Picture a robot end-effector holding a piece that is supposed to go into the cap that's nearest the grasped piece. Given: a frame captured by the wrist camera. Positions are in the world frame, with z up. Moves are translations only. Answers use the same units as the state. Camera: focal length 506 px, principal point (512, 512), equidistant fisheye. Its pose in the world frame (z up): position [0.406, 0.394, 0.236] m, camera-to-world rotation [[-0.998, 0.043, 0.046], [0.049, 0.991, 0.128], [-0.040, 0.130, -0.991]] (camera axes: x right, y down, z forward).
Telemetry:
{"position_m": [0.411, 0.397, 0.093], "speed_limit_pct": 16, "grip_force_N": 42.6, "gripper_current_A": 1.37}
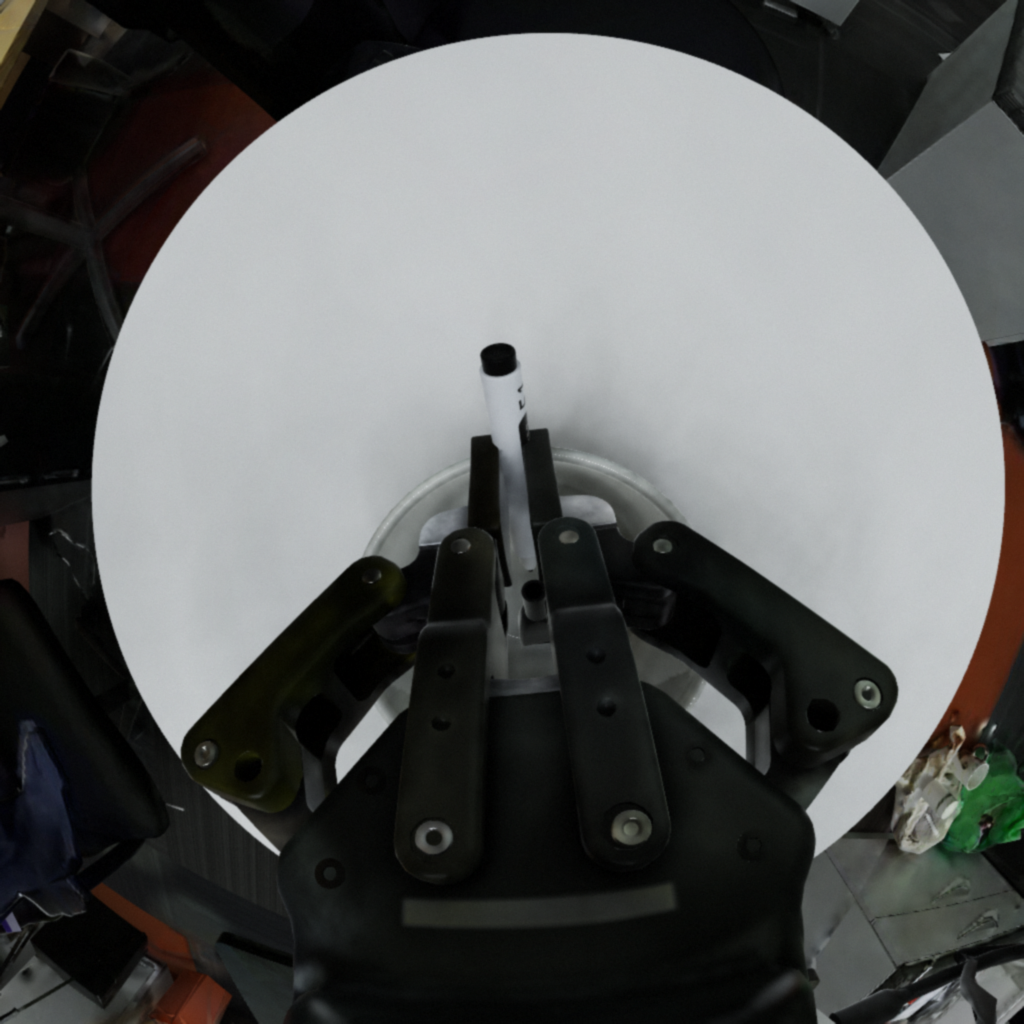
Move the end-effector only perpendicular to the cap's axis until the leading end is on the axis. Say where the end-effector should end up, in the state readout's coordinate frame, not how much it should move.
[0.411, 0.396, 0.092]
